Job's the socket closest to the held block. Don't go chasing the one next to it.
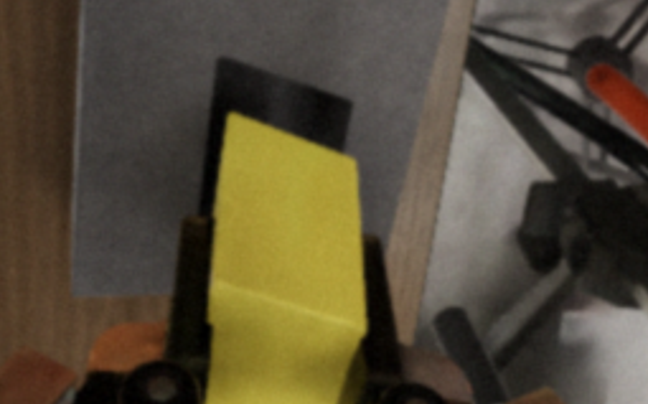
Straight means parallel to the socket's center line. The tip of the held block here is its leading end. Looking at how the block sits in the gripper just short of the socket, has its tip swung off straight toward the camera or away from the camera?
Its tip has swung 7° toward the camera.
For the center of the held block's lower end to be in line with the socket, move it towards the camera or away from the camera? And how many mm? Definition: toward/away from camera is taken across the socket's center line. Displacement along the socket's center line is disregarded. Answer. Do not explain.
towards, 5.1 mm
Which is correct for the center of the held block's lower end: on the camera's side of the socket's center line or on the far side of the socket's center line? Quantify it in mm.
far side, 5.1 mm
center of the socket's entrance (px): [273, 164]
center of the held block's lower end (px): [279, 201]
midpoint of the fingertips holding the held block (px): [277, 261]
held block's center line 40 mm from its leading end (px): [276, 372]
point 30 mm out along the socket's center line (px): [302, 258]
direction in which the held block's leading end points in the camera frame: [-0.01, -0.65, 0.76]
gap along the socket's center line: 6.2 mm
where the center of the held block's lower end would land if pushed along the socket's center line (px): [274, 183]
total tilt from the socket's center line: 15 degrees
